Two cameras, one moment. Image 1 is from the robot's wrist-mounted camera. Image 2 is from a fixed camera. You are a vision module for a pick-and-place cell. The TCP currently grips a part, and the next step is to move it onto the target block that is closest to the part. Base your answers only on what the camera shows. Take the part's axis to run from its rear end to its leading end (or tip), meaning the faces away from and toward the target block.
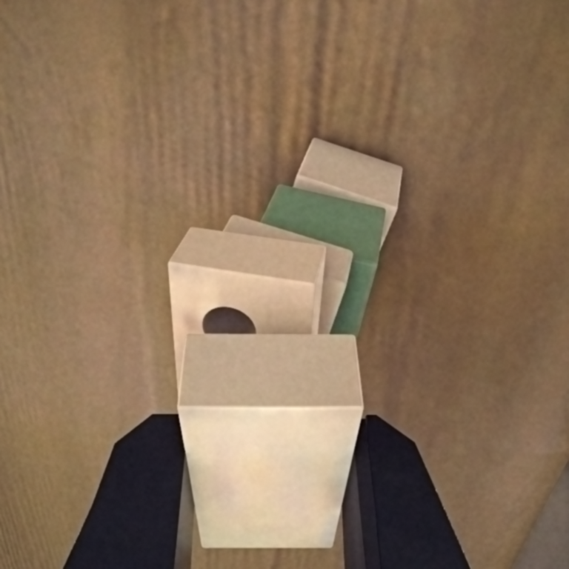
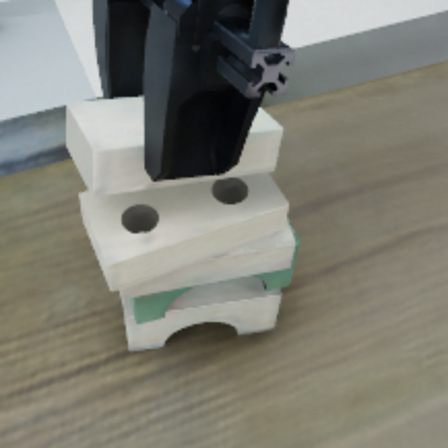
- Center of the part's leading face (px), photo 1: (268,421)
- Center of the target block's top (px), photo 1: (239,384)
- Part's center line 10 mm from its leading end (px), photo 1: (268,466)
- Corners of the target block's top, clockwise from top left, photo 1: (165,260), (317,283), (299,484), (180,461)
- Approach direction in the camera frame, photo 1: [0.20, -0.56, 0.80]
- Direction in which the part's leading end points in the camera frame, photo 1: [-0.02, -0.73, 0.68]
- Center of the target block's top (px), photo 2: (182,198)
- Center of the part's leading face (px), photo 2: (170,159)
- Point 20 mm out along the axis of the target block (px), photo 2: (183,153)
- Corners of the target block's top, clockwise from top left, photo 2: (76,192), (248,140), (292,204), (106,266)
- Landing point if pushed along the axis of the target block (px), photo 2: (170,179)
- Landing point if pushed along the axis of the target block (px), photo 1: (278,389)
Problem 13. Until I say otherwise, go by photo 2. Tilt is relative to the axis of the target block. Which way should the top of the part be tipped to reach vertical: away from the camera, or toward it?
toward
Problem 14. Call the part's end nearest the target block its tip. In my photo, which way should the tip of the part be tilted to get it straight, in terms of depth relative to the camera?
Away from the camera
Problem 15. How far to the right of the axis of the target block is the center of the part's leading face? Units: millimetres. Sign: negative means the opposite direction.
-3.7
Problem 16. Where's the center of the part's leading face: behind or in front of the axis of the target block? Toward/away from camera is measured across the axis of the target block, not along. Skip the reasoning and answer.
Behind
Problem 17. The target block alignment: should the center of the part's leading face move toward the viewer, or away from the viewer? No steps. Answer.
Toward
